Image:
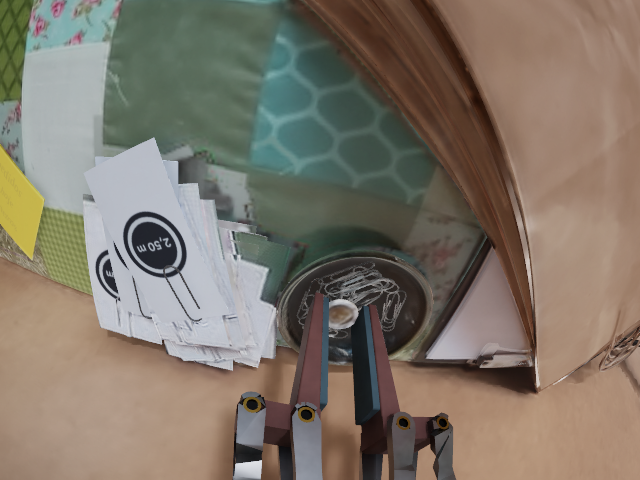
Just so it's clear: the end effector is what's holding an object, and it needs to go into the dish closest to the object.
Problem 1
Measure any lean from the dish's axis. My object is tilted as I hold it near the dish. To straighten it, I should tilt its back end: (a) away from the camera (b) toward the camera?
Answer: a

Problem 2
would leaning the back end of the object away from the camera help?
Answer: yes

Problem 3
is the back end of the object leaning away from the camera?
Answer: no

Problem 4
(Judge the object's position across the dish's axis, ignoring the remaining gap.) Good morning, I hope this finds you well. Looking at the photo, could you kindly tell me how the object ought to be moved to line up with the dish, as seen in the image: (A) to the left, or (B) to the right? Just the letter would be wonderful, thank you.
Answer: B

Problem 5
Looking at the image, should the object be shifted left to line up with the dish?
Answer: No

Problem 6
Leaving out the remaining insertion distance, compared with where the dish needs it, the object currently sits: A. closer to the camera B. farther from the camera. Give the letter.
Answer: A
